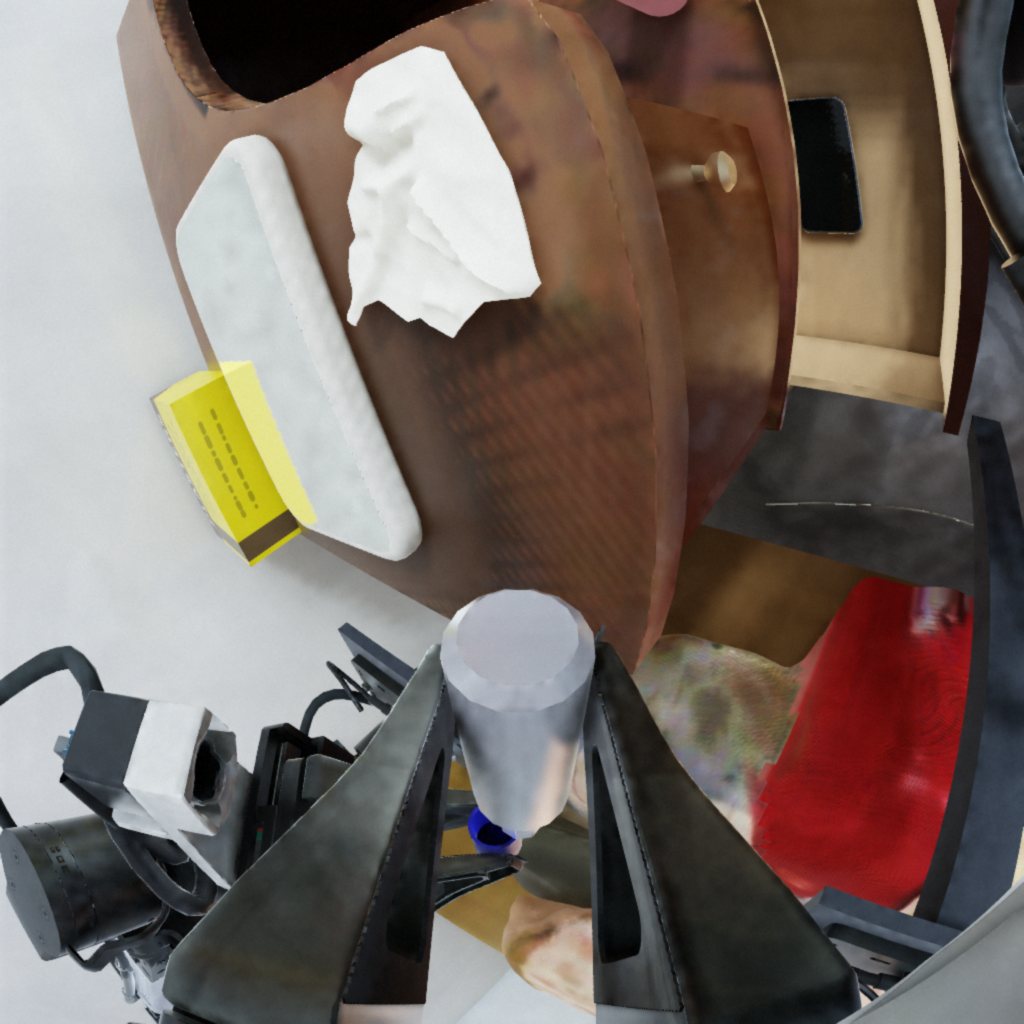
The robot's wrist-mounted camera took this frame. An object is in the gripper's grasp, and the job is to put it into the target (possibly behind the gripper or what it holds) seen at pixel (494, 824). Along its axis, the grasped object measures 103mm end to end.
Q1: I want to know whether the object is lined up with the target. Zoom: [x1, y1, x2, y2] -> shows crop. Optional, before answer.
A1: [450, 730, 630, 910]
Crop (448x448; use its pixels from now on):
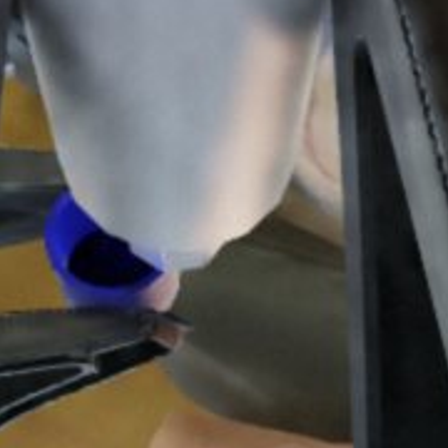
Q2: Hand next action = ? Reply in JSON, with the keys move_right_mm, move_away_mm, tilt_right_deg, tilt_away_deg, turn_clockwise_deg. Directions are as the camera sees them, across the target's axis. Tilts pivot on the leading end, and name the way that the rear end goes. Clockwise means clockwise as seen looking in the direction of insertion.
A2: {"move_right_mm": -8.7, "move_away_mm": 1.1, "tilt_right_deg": 0, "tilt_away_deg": 0, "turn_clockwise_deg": 0}
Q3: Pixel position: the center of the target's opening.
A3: [110, 236]
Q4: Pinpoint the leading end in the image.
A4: [176, 225]
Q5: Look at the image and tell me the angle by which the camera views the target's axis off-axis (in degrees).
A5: 16.9°
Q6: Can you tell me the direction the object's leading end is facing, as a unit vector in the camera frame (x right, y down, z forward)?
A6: [0.02, 0.77, 0.63]
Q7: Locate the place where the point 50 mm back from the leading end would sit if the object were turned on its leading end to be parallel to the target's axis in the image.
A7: [170, 79]
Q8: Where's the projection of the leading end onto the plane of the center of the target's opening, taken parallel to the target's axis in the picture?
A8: [176, 236]
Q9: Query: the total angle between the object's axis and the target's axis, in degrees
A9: 0.3°
